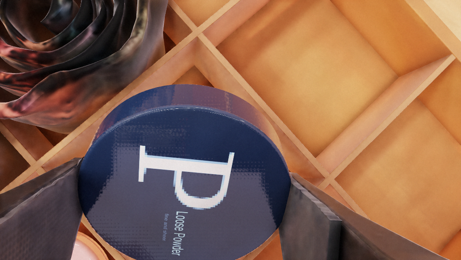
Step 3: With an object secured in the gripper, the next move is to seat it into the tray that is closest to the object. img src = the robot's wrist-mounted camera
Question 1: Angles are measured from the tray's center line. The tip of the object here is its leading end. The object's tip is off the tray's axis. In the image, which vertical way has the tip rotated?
Up
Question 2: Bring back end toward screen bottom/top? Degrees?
Toward screen top, 38.0°
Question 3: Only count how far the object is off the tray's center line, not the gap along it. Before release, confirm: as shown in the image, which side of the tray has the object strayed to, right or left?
Left
